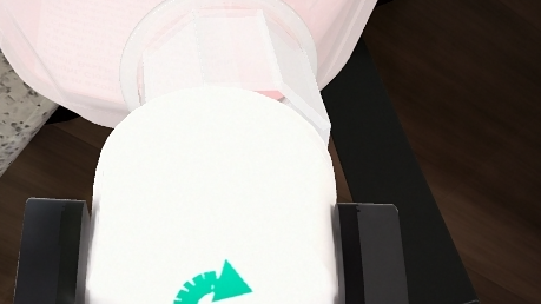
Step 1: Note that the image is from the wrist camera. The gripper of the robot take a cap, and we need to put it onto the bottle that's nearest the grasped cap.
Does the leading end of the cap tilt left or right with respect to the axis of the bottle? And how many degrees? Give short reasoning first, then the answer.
Leading end at [214, 183]
20 mm back along its center line: [214, 293]
If it were straight, that would be at [231, 293]
The difference has a component of 17.1 px left
At about 8.34 px/mm, that's 17.1 / 8.34 = 2.1 mm
Its tail end leans asin(2.1 / 20) = 6° that way, so its leading end points right
Answer: 6° right

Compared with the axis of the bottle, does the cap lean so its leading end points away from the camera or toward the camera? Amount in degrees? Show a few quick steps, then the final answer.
Leading end at [214, 183]
20 mm back along its center line: [214, 293]
If it were straight, that would be at [231, 293]
The difference has a component of 2.0 px toward the camera
At about 5.79 px/mm, that's 2.0 / 5.79 = 0.3 mm
Its tail end leans asin(0.3 / 20) = 1° that way, so its leading end points away from the camera
Answer: 1° away
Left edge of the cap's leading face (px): [97, 195]
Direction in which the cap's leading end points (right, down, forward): [0.03, -0.54, 0.84]
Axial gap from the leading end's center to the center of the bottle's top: 5.6 mm
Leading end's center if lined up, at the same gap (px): [242, 182]
